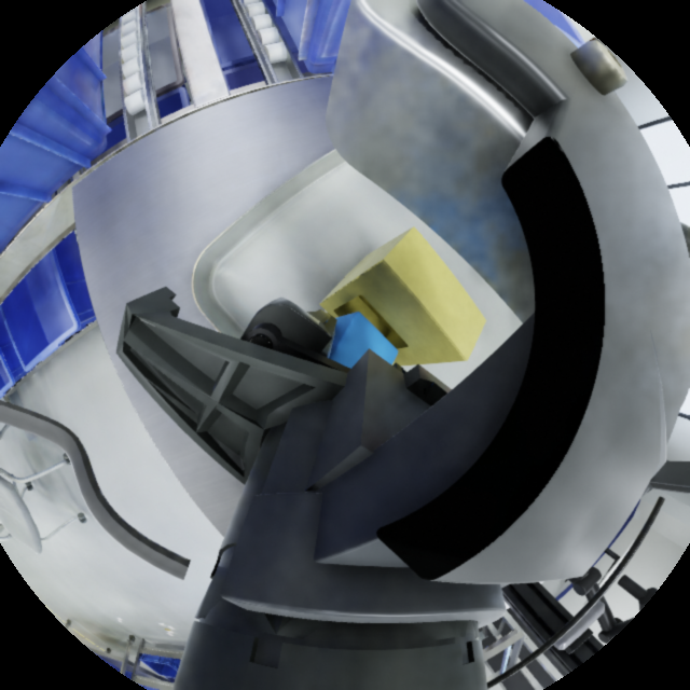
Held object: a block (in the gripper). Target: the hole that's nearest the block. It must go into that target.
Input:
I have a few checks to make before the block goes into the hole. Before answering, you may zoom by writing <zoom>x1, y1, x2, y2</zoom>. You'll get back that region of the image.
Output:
<zoom>290, 270, 450, 430</zoom>
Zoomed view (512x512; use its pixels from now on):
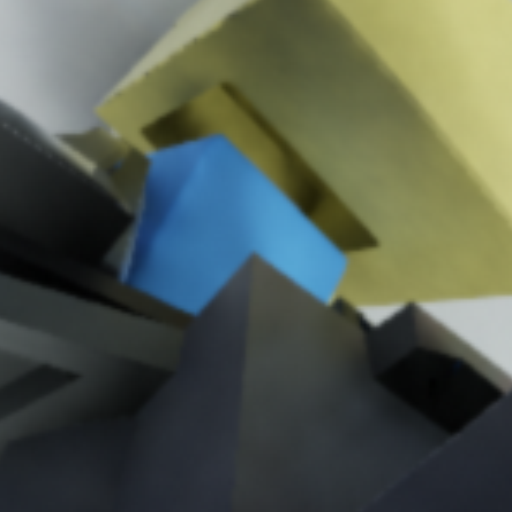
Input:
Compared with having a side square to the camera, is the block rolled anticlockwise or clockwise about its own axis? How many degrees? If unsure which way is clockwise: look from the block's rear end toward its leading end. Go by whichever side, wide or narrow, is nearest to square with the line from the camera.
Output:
29.0° clockwise
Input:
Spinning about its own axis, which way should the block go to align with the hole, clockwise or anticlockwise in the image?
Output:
It should go anticlockwise.
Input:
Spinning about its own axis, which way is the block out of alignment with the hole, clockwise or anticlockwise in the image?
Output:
It's out clockwise.
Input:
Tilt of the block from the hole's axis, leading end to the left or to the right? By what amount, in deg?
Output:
8.1° left
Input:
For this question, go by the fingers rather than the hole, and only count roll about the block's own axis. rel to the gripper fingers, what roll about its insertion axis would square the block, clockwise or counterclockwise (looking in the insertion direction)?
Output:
counterclockwise
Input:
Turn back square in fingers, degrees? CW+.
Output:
-14.5°
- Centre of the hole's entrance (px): (252, 184)
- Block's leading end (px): (230, 207)
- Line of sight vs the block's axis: 63.3°
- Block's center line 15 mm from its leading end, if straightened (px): (184, 263)
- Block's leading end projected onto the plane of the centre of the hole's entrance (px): (250, 182)
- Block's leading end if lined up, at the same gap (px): (232, 208)
